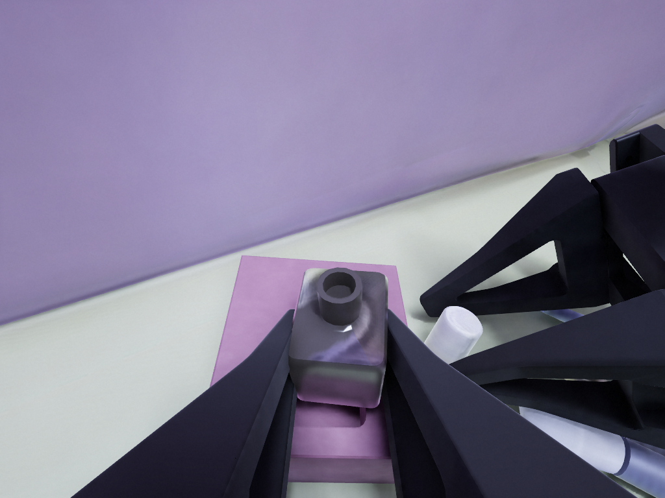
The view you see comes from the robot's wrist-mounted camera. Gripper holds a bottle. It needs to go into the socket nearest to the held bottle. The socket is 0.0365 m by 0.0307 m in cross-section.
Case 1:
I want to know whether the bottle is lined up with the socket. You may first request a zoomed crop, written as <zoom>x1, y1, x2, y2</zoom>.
<zoom>210, 198, 510, 498</zoom>
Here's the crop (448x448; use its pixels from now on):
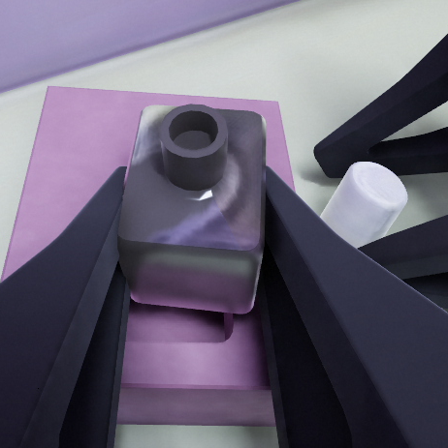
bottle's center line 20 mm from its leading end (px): (199, 194)
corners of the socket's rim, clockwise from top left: (101, 185), (223, 191), (235, 344), (83, 340)
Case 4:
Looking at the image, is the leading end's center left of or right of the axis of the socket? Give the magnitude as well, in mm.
7.0 mm right
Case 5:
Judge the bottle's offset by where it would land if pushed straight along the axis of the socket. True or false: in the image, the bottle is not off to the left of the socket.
True
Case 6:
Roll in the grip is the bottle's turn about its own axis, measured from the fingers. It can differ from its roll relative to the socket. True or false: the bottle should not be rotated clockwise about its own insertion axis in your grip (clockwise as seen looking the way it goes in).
True
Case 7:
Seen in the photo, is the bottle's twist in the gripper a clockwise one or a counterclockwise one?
It's a clockwise twist.
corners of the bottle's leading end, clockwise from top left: (151, 174), (256, 184), (253, 318), (127, 303)
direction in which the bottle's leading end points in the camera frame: [0.00, 0.68, 0.73]
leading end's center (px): (197, 239)
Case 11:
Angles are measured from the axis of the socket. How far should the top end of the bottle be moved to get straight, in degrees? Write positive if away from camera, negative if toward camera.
+4°
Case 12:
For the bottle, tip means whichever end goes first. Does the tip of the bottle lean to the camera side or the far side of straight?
It leans to the far side, by 4°.
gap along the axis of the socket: 3.1 mm
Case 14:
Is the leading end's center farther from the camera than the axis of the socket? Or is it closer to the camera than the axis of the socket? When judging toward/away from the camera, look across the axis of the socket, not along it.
farther
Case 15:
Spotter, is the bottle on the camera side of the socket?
No
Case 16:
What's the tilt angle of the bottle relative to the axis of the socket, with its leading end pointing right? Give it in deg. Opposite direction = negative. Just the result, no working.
6
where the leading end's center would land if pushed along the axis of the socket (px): (195, 246)
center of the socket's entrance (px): (162, 257)
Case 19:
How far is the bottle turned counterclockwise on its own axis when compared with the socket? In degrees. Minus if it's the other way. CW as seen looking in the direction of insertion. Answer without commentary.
-7
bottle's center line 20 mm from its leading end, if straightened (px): (210, 190)
